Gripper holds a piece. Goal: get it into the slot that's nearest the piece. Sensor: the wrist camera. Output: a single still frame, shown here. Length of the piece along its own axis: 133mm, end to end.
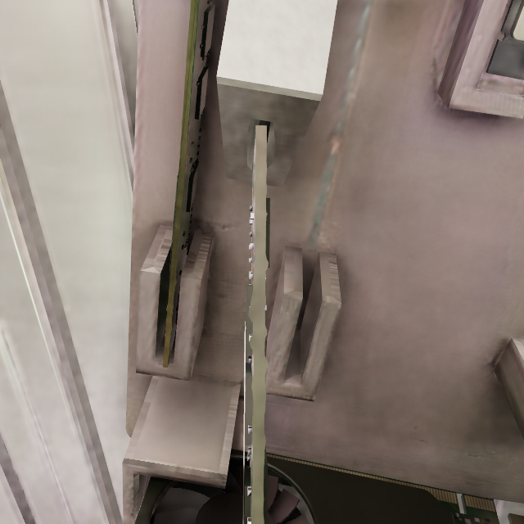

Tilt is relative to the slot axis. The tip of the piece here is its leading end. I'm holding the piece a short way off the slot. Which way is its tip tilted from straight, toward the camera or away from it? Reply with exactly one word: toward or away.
toward

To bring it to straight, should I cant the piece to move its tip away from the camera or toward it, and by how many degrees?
Tip away from the camera, 2°

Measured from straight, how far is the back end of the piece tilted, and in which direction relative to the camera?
2°, away from the camera

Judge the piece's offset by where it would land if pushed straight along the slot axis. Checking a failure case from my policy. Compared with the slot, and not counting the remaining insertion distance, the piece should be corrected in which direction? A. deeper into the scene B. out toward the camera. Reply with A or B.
A

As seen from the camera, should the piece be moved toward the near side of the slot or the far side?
far

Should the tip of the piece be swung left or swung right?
It should be swung right.
